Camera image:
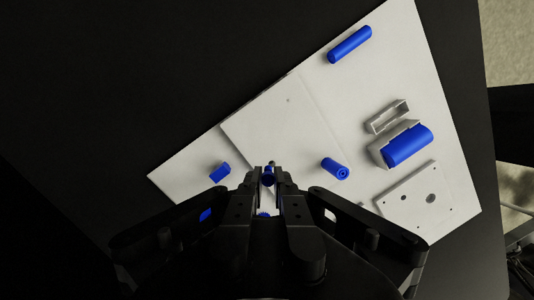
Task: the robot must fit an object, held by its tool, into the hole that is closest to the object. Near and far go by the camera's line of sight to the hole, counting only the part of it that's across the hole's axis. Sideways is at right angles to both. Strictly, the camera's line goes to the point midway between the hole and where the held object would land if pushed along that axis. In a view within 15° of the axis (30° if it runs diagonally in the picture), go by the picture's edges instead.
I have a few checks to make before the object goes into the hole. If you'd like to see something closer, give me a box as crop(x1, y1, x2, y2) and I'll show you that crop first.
crop(200, 110, 300, 210)
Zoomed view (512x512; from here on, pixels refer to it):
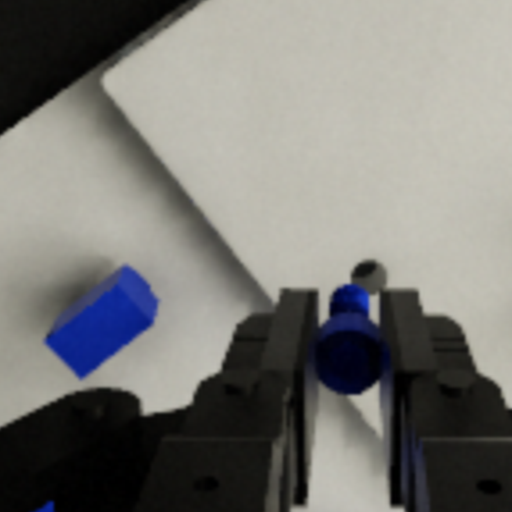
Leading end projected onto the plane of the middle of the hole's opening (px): (333, 260)
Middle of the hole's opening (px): (369, 278)
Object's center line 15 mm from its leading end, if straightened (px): (360, 329)

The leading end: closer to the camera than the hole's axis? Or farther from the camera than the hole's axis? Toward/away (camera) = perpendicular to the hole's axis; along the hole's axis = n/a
Closer
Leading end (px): (349, 302)
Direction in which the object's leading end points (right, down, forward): [0.01, -0.27, 0.96]
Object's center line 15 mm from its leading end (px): (349, 331)

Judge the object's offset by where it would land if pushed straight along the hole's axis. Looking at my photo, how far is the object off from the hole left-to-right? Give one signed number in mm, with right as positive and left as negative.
-6 mm

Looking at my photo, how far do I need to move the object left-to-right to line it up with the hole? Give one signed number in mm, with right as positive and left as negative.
+6 mm

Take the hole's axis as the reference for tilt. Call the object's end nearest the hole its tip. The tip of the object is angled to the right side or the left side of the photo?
It is angled to the right side.

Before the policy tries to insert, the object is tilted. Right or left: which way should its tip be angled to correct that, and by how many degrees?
Left, 8.0 degrees
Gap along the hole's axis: 29 mm
